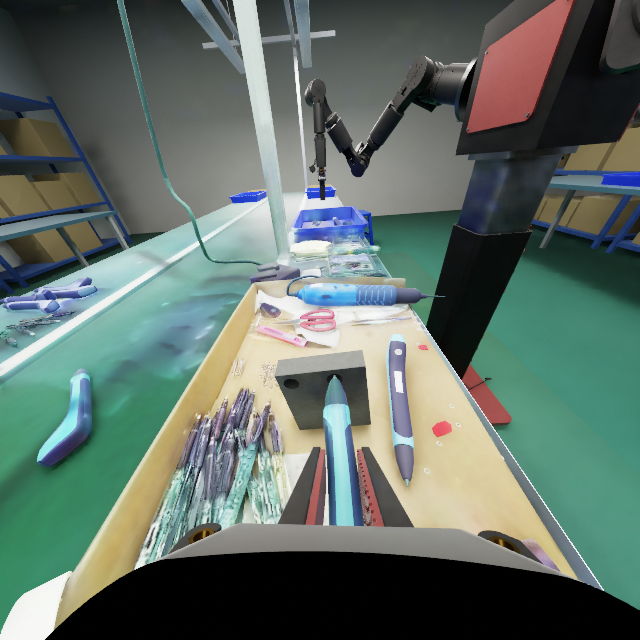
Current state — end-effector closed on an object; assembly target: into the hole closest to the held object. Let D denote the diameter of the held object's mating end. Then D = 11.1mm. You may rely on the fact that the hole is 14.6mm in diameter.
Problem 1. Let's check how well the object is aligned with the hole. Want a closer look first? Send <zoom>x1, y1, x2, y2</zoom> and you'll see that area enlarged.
<zoom>280, 320, 380, 420</zoom>
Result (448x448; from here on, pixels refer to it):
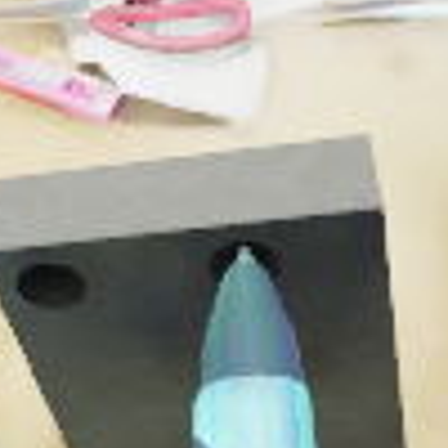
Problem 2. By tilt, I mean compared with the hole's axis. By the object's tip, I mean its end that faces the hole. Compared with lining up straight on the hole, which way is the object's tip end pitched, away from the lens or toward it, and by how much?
Toward the lens, 4°
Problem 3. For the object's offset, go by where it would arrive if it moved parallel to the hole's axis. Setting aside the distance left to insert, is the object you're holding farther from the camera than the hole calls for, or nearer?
Nearer
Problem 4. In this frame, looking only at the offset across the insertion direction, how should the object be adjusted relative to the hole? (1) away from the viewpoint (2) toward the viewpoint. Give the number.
1
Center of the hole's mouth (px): (244, 266)
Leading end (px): (244, 248)
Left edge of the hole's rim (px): (208, 267)
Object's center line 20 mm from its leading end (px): (248, 343)
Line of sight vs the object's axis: 54°
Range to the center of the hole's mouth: 20.2 cm
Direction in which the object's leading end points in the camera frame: [0.02, -0.64, 0.77]
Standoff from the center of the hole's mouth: 4 mm
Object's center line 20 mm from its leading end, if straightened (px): (248, 338)
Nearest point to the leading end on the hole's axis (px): (245, 281)
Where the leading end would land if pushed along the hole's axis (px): (243, 233)
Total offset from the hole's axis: 10 mm
